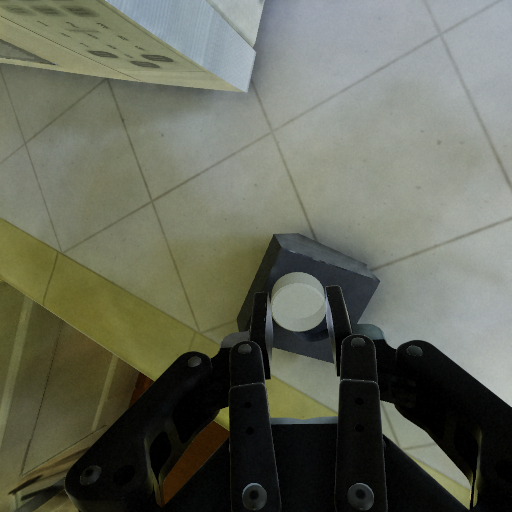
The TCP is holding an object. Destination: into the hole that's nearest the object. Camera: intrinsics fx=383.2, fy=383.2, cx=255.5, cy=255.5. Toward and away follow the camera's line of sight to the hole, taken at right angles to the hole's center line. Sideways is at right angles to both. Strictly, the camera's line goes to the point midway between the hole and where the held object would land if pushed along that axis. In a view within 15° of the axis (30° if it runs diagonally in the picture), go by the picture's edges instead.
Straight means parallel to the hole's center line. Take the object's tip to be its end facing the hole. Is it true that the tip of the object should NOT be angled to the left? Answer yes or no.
no
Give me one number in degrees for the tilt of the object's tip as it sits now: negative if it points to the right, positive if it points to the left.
-12°
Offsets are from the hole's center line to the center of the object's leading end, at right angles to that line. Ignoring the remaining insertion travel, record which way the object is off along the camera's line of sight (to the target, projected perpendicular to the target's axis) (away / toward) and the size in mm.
Toward, 22.0 mm
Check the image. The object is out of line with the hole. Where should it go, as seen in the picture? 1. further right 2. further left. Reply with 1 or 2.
1
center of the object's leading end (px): (297, 295)
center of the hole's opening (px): (316, 318)
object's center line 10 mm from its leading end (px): (298, 305)
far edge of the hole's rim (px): (327, 338)
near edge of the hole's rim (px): (305, 297)
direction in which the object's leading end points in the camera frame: [0.09, -0.39, 0.92]
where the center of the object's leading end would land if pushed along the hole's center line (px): (295, 290)
